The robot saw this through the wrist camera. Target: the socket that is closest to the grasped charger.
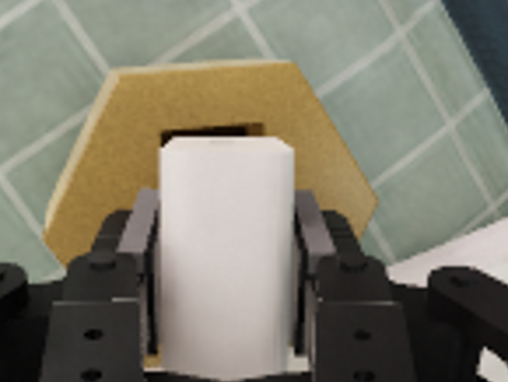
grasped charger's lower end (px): (226, 231)
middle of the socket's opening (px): (218, 221)
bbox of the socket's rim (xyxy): [159, 122, 272, 315]
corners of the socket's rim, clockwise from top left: (159, 131), (264, 122), (272, 302), (175, 315)
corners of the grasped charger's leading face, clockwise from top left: (183, 136), (270, 137), (266, 321), (184, 321)
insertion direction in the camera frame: [-0.23, -0.17, 0.96]
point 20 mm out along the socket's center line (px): (234, 241)
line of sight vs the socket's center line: 19°
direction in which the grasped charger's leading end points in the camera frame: [-0.02, -0.09, 1.00]
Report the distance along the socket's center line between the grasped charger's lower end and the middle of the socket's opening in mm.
Unclear from this far: probably 5 to 25 mm. A closer look would help.
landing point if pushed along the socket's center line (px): (218, 222)
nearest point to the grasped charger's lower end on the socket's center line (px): (225, 230)
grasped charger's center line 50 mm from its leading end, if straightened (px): (280, 301)
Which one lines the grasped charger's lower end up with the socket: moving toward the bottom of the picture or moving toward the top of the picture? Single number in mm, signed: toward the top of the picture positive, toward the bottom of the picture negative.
0
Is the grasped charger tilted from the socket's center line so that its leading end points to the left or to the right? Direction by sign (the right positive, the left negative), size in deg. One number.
12
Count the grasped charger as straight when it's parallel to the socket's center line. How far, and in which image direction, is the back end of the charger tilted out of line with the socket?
12° to the left
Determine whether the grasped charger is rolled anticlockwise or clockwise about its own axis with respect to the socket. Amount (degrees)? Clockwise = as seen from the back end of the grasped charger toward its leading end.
clockwise, 4°
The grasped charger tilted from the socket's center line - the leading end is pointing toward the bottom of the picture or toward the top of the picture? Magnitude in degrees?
down, 5°
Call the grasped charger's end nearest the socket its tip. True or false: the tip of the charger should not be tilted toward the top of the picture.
False
